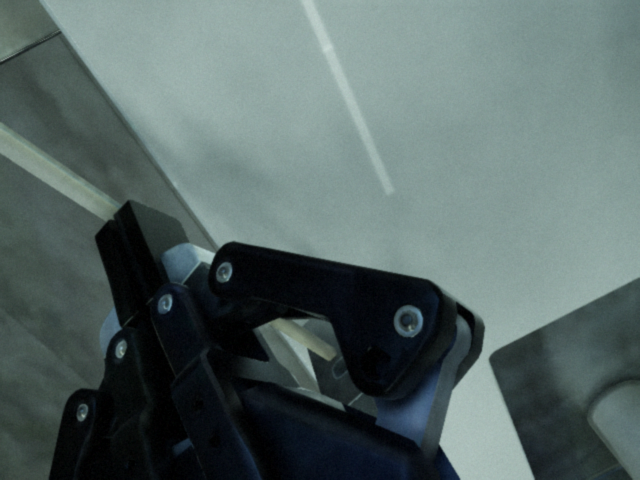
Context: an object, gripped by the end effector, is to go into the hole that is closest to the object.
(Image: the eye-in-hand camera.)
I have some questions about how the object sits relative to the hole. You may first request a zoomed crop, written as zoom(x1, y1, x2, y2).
zoom(290, 300, 390, 400)
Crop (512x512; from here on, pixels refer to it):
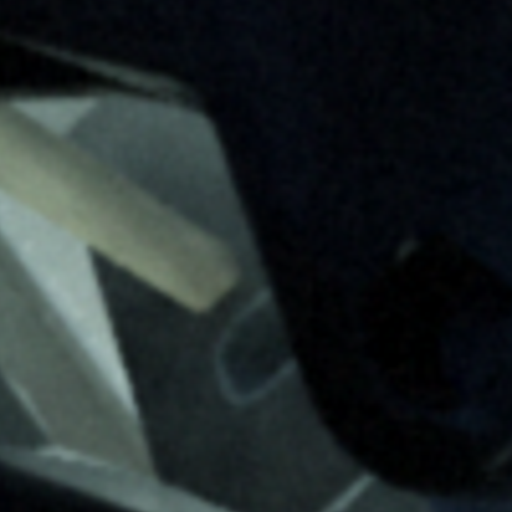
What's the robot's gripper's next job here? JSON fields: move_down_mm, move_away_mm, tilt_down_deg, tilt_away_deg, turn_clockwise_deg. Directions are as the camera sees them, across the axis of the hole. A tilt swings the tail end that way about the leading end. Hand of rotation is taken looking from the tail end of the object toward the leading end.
{"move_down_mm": 2.3, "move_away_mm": -4.9, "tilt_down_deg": 3, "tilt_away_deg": 1, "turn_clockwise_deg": 0}
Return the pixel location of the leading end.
[212, 279]
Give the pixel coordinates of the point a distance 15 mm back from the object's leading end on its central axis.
[85, 195]
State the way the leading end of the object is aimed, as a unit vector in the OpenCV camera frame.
[0.66, 0.54, 0.52]
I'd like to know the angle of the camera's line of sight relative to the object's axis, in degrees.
50.5 degrees
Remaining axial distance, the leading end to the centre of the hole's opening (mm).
3.7 mm
